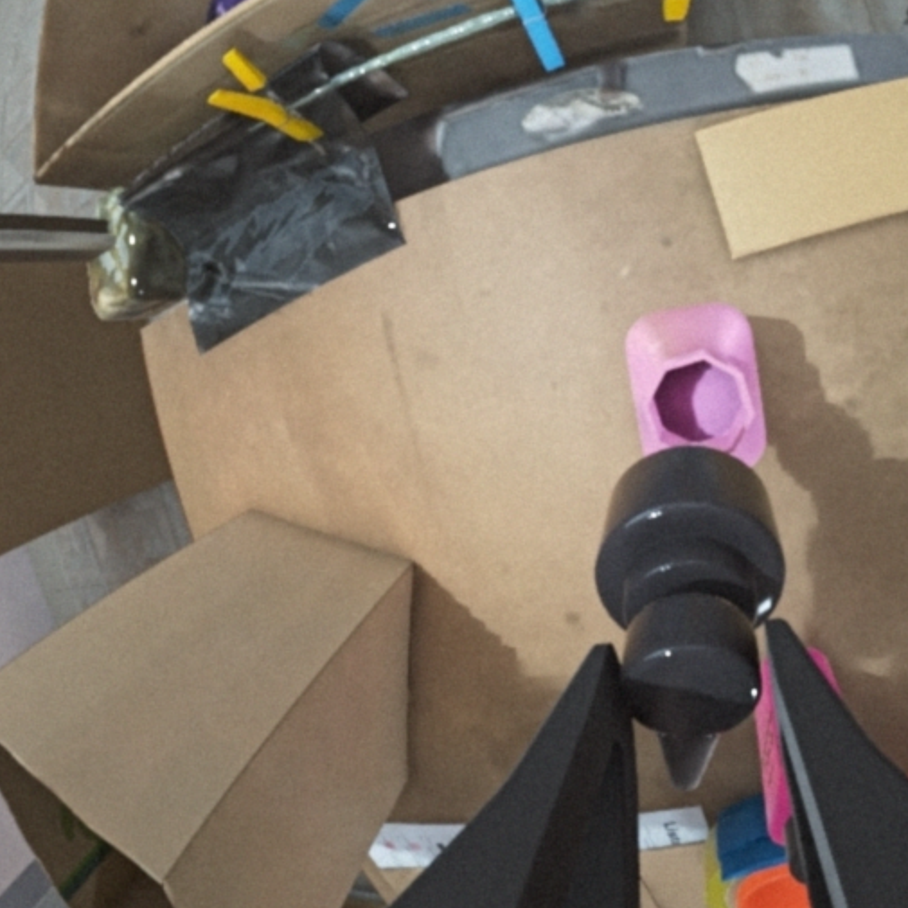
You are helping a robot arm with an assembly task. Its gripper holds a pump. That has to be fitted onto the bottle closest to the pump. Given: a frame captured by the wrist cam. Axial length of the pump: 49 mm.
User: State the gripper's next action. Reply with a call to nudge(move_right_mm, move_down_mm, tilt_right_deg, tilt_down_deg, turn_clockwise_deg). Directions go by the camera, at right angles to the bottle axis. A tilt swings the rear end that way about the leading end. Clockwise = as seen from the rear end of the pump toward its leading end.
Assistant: nudge(2.3, -18.0, 0, -13, 0)
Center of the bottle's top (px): (698, 409)
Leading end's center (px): (689, 521)
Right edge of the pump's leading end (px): (772, 521)
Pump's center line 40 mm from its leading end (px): (690, 655)
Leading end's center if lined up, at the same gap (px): (702, 437)
